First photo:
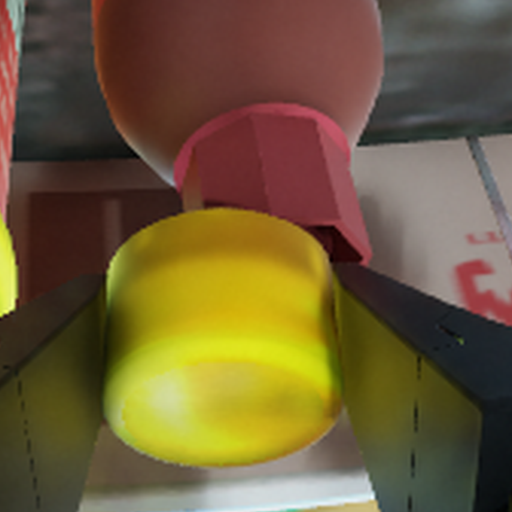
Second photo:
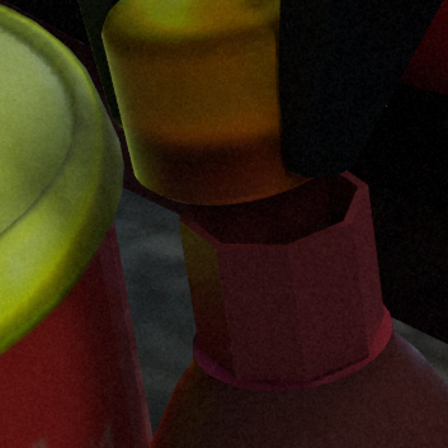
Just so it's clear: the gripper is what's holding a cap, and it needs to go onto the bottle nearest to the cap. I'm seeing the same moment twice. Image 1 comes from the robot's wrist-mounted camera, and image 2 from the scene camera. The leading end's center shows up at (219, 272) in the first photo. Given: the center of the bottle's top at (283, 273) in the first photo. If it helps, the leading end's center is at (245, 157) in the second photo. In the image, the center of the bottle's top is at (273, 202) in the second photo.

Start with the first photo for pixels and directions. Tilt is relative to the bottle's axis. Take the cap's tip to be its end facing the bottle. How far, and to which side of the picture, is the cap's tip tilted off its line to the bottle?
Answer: 5° to the right
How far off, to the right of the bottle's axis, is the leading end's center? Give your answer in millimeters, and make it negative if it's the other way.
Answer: -10
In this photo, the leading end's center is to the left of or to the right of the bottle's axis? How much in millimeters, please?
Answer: 10 mm left
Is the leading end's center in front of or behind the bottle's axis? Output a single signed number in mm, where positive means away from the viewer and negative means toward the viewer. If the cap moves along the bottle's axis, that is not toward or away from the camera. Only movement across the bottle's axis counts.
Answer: -6
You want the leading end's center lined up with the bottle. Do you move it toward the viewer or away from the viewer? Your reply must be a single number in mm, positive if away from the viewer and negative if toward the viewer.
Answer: 6
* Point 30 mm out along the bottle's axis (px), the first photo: (313, 432)
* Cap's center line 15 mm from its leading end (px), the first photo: (221, 351)
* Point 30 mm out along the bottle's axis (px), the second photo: (248, 24)
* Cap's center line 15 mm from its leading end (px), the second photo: (226, 69)
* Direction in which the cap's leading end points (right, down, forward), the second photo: [0.19, 0.86, 0.48]
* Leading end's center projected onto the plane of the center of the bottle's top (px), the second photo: (247, 170)
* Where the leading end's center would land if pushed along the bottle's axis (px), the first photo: (218, 261)
